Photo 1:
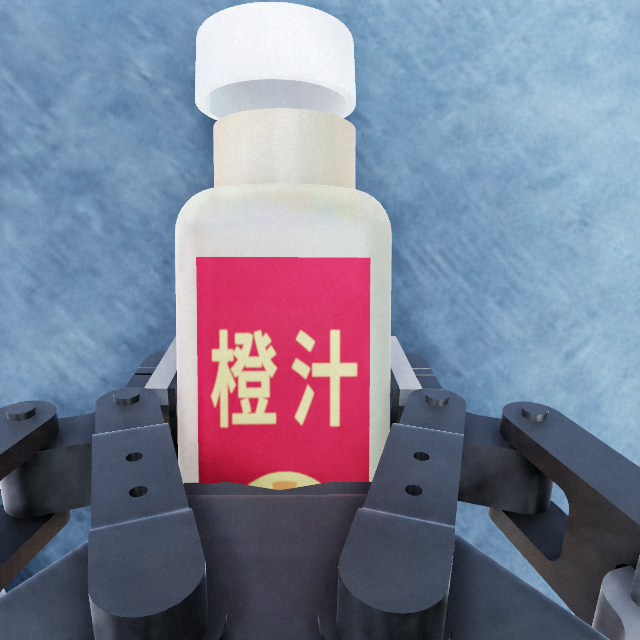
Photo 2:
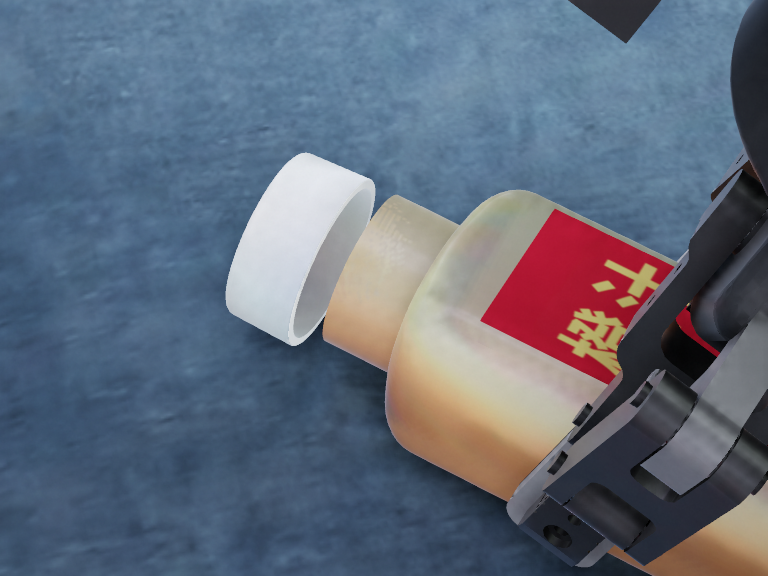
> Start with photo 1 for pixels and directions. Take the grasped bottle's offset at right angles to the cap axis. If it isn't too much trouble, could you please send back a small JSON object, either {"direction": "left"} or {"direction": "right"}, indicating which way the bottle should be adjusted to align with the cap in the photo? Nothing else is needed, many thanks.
{"direction": "left"}
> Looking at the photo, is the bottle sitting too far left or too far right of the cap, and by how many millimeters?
Too far right, 2.1 mm
